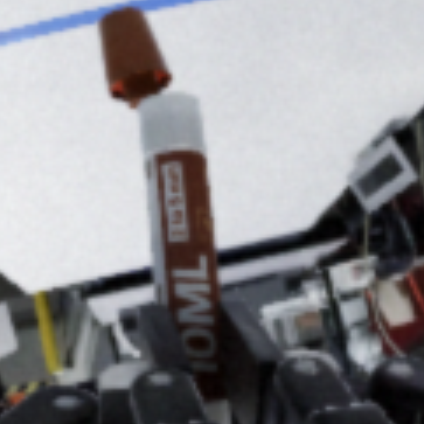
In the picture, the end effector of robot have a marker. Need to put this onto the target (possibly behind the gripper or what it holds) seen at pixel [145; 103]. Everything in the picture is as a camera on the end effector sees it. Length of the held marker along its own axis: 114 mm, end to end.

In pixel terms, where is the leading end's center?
(168, 104)
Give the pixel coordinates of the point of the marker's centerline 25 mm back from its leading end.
(177, 189)
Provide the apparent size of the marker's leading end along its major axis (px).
63
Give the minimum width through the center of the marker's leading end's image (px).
25
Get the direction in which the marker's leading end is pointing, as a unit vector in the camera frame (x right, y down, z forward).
[-0.05, -0.97, 0.22]
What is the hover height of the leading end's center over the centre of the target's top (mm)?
2.3
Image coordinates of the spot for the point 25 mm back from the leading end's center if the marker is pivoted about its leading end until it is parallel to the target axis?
(192, 187)
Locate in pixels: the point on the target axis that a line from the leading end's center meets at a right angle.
(147, 110)
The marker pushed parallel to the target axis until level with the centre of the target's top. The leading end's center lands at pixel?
(166, 97)
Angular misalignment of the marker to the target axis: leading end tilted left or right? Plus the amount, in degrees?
8.8 deg right
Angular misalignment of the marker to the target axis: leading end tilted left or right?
right
